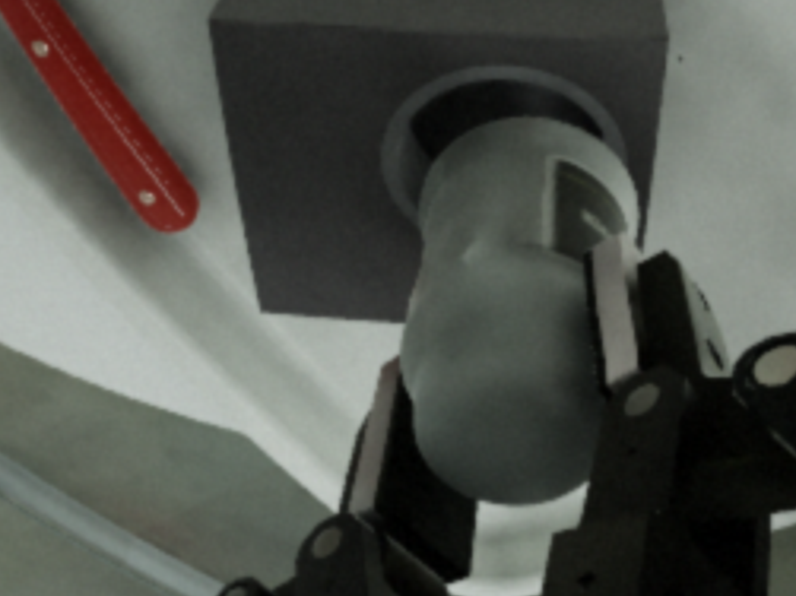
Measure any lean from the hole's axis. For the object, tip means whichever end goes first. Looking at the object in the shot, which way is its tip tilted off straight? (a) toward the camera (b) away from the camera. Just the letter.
b
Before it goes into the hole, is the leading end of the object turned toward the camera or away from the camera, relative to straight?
away
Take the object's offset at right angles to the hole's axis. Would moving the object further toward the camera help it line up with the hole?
Yes
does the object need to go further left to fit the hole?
yes
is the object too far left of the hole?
no
